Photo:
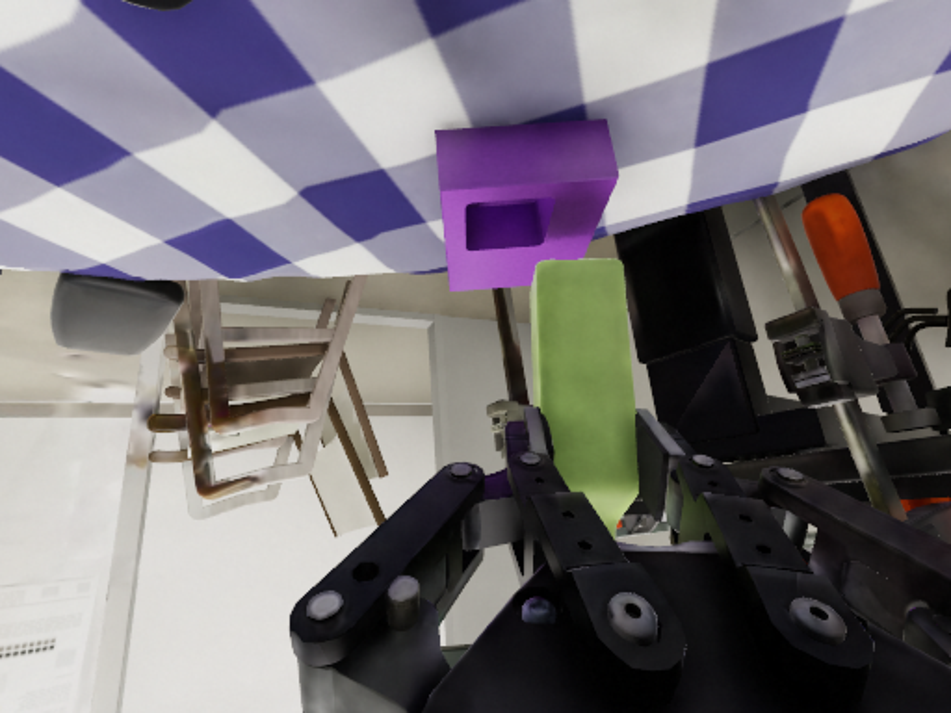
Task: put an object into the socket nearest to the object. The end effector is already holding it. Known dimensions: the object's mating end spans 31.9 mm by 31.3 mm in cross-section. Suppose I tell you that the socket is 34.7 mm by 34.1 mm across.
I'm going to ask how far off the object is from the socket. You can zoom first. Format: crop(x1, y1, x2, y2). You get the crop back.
crop(350, 150, 840, 640)
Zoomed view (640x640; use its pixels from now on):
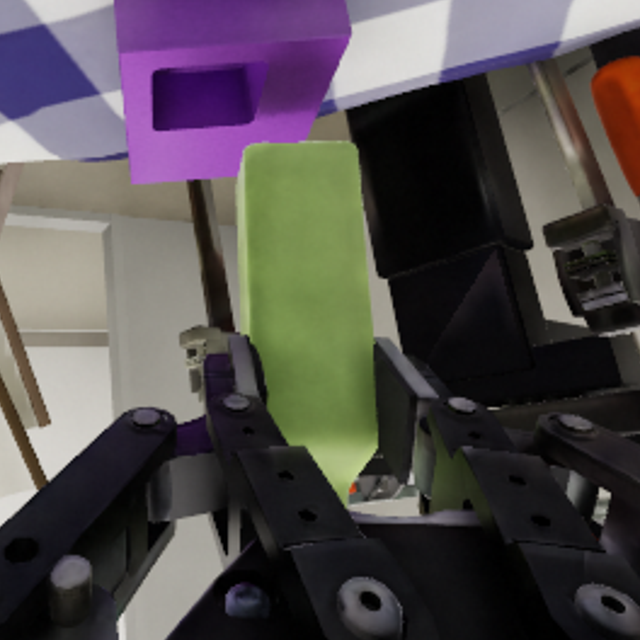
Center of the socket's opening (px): (206,99)
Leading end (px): (291,160)
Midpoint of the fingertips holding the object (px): (303,368)
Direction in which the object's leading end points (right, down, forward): [-0.01, -0.98, 0.22]
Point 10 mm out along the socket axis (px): (210,127)
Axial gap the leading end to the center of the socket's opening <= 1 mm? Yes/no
No
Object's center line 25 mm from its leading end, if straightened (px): (305,237)
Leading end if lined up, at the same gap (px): (215,168)
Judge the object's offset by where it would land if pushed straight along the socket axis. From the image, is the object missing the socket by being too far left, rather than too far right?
No
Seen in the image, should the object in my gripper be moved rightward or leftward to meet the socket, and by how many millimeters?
Leftward, 23 mm
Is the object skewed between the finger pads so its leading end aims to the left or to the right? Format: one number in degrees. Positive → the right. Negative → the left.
-1
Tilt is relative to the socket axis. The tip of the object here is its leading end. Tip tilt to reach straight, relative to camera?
4° away from the camera.
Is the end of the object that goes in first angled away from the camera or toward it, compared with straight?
toward
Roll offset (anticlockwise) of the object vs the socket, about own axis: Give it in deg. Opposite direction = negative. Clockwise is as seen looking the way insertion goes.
3
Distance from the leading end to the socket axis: 23 mm
